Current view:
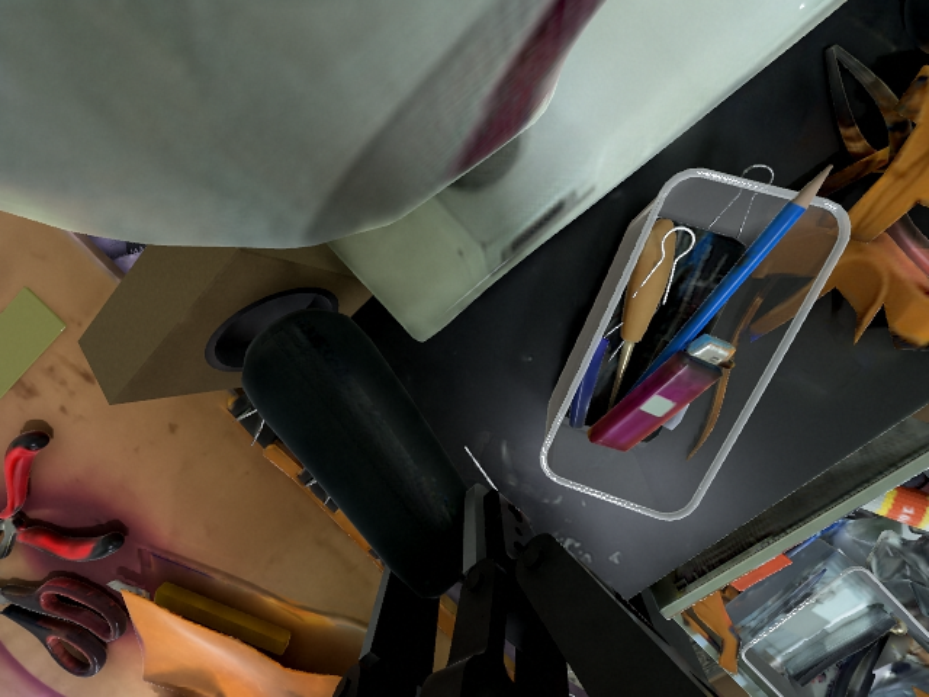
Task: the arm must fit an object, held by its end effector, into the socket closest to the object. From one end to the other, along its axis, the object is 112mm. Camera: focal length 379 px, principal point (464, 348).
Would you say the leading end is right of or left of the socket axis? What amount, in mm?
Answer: right, 2.7 mm
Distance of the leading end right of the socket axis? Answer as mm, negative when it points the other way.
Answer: 2.7
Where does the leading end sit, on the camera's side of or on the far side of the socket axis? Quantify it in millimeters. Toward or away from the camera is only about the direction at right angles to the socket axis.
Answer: camera's side, 8.0 mm
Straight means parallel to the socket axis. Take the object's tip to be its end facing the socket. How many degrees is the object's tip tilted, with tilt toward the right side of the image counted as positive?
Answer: -4°
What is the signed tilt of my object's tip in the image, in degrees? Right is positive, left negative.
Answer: -4°
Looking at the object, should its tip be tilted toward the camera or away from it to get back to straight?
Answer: toward
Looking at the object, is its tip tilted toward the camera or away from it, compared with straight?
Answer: away
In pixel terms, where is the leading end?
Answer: (292, 342)
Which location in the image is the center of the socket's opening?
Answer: (278, 332)
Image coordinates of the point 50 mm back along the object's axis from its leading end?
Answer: (359, 431)
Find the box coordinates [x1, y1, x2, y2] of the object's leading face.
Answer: [242, 306, 335, 375]
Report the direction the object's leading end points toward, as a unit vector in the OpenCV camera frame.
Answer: [-0.65, -0.70, 0.29]
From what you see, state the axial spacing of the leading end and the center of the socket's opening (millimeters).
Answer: 11.4 mm
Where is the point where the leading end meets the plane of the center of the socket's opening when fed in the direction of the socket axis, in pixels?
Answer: (279, 321)
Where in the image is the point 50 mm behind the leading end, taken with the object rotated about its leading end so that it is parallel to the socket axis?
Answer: (354, 439)
